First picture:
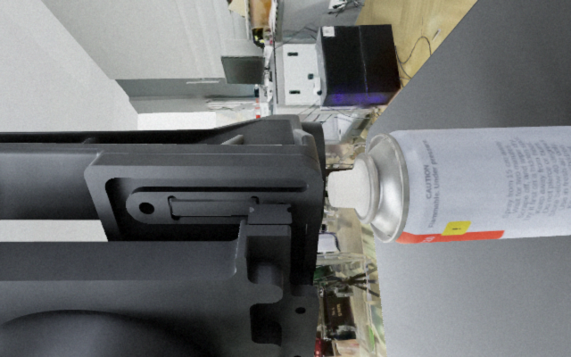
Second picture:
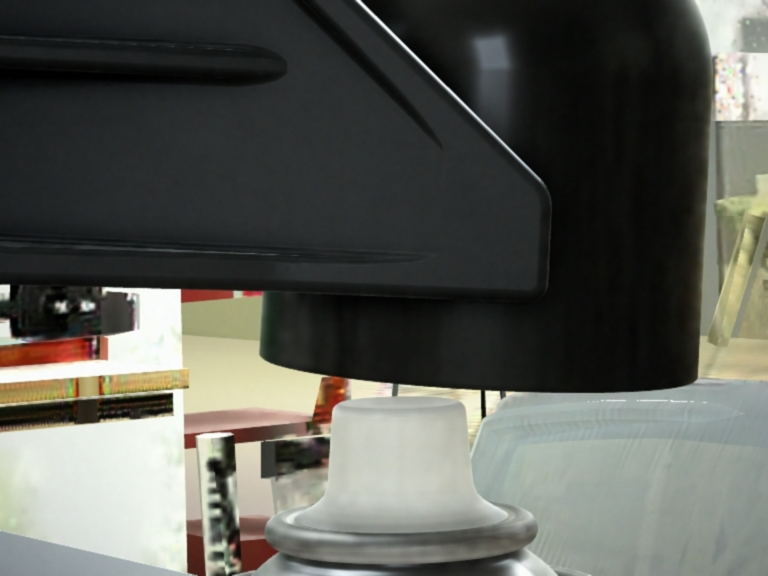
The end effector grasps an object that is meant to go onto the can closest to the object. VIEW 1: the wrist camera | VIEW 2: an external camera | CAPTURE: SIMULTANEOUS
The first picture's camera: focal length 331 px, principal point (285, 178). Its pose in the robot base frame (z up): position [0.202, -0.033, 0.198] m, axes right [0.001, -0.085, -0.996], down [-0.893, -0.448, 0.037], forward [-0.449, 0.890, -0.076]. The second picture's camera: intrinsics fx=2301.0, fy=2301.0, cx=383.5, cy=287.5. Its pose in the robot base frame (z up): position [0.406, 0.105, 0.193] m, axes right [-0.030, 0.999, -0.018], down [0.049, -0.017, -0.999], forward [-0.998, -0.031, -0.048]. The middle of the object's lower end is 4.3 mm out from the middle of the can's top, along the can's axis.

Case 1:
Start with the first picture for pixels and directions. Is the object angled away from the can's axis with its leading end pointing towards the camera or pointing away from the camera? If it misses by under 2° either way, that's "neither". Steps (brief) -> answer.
If it were straight, the object would be seen about 80° from end-on
It's seen about 83° from end-on
Its back end leans 83 - 80 = 3° away from the camera, so its leading end points towards the camera
=> towards
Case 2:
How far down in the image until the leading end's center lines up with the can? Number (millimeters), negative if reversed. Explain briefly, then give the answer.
Leading end at (318, 176), can at (330, 189)
Gap along the axis ≈ 4.3 mm
Pushed straight on, it lands at (326, 176)
Its miss has a component of 13.5 px up in the image
Scale that way ≈ 2.12 px/mm
Offset = 13.5 / 2.12 = 6.4 mm
=> 6.4
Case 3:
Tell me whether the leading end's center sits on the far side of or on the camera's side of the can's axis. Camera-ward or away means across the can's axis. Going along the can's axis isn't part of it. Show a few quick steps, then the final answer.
The first picture: leading end at (318, 176), can at (330, 189)
The second picture: leading end at (477, 365), can at (397, 401)
Let g be the gap along the axis, d the offset away from the first picture's camera, and s the offset downward in the first picture
s ≈ -6.3 mm
In the first picture it looks 5.8 mm out along the axis: 0.98 g + 0.21 d = 5.8
In the second picture it looks 9.6 mm across the axis (right is positive): 0.9 d - 0.44 s = 9.6
Solving: g = 4.3 mm, d = 7.6 mm
=> far side
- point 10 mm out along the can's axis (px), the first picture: (309, 190)
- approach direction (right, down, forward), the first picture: [1.00, -0.04, 0.08]
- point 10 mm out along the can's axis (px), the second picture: (396, 318)
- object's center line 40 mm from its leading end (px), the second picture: (495, 29)
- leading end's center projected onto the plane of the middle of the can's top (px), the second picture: (478, 402)
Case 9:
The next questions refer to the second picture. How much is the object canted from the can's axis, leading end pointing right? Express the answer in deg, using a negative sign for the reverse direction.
-4
